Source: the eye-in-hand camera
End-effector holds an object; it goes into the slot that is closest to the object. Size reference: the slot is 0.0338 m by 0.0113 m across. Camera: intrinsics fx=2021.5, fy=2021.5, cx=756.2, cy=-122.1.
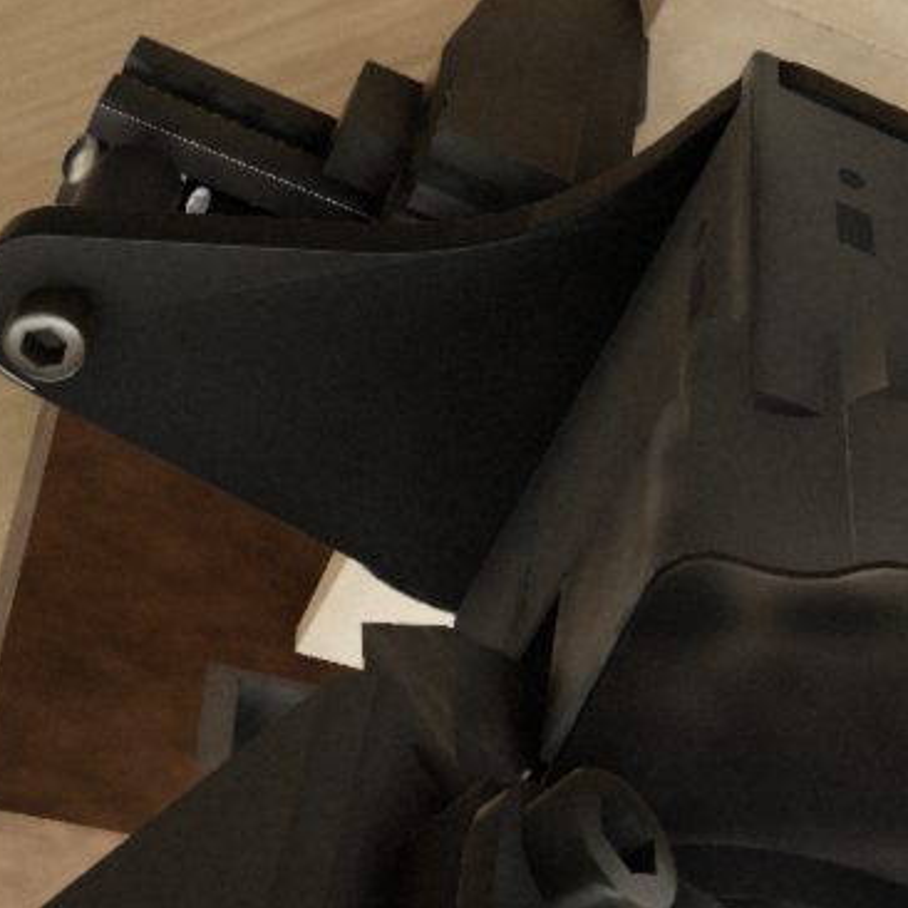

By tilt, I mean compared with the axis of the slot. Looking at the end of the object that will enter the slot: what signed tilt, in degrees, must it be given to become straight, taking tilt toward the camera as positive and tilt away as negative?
-3.3°
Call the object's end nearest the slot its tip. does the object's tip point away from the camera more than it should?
no
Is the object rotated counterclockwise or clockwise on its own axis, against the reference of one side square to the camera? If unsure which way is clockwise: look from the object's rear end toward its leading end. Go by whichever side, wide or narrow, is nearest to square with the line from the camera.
Counterclockwise
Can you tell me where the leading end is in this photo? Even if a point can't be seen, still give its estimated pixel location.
(423, 677)
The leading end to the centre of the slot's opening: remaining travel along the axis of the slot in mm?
15.1 mm
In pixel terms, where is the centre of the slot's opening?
(384, 752)
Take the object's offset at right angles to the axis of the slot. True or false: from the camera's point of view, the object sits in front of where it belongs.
True
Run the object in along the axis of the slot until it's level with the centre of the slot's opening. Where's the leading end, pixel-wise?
(370, 769)
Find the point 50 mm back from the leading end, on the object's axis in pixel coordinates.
(627, 316)
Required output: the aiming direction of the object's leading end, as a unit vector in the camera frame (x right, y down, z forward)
[-0.45, 0.83, 0.33]
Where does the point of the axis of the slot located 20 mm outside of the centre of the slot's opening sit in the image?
(454, 630)
